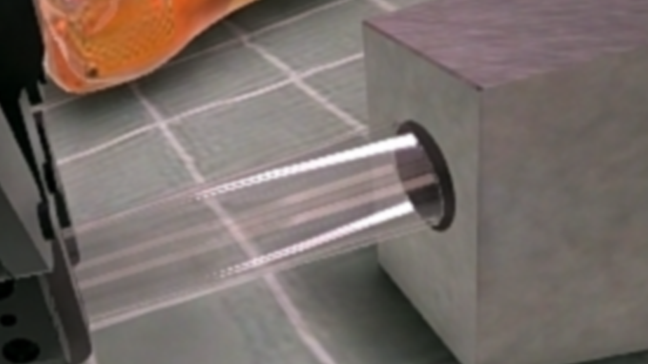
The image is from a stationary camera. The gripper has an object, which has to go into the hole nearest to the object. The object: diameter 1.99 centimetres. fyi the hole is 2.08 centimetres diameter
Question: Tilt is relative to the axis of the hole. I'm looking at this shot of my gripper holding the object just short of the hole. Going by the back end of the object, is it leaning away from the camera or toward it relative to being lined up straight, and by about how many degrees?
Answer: Away from the camera, 5°
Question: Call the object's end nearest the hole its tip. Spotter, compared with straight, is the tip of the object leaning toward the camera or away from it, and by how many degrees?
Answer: Toward the camera, 5°
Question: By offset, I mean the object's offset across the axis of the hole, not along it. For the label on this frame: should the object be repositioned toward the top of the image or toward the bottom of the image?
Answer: Bottom
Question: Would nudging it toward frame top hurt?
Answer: Yes
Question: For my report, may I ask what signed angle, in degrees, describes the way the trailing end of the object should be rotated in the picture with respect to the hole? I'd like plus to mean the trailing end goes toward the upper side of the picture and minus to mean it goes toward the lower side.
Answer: +4°
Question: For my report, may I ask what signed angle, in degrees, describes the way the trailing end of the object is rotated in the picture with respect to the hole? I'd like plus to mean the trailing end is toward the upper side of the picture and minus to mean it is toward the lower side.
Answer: -4°
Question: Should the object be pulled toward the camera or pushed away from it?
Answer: pushed
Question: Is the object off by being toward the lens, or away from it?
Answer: Toward the lens, 2.4 mm.
